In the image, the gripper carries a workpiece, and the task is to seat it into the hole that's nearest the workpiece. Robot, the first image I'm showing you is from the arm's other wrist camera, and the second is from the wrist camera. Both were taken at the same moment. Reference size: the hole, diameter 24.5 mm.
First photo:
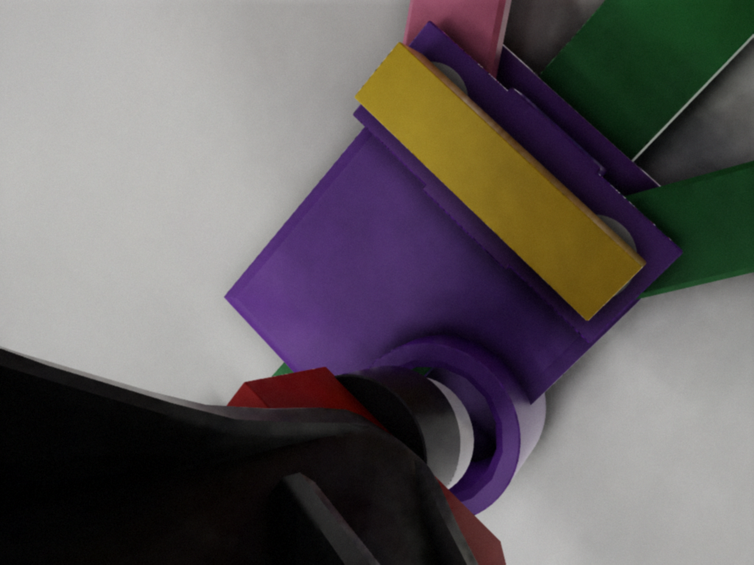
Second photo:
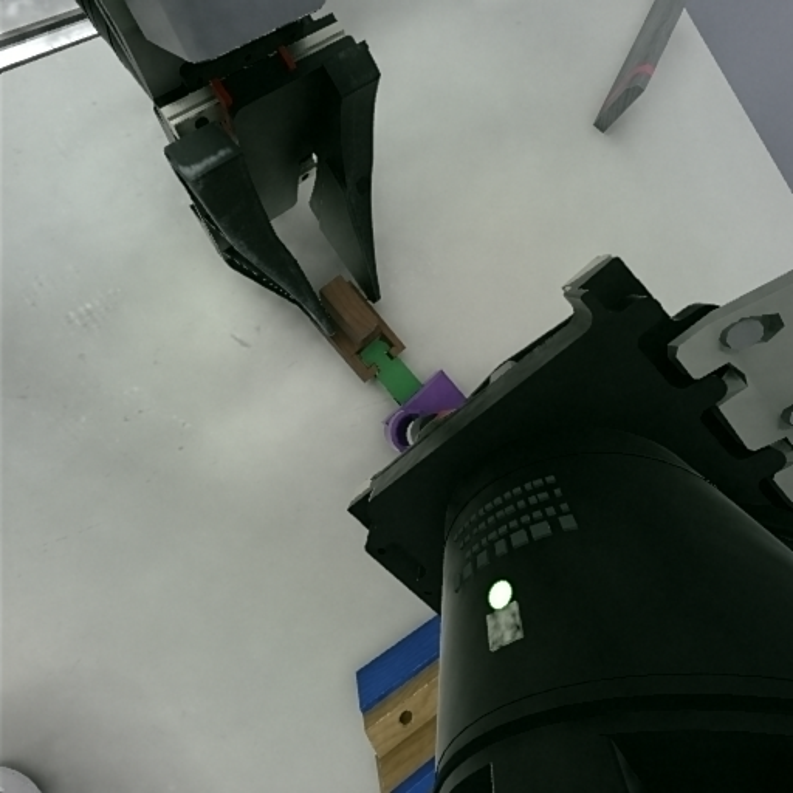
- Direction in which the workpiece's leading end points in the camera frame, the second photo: [-0.30, 0.11, 0.95]
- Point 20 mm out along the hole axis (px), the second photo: (421, 433)
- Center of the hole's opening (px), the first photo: (429, 433)

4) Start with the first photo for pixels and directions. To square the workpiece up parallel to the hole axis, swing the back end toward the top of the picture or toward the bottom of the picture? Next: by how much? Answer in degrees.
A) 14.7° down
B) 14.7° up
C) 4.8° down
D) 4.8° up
C

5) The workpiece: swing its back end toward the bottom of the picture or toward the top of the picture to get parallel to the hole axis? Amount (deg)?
4.8° down
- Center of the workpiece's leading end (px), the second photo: (420, 434)
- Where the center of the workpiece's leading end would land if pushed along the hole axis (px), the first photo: (434, 422)
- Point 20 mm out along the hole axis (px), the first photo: (393, 463)
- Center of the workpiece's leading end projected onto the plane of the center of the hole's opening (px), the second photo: (416, 433)
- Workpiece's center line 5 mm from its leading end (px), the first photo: (409, 439)
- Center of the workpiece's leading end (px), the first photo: (419, 434)
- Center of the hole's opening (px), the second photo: (413, 432)

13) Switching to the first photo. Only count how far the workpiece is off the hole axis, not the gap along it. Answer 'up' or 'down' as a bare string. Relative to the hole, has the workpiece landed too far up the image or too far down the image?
up

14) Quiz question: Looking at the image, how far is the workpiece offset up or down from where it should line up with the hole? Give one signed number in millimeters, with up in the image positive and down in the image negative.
+2 mm
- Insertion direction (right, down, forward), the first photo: [0.35, -0.08, 0.93]
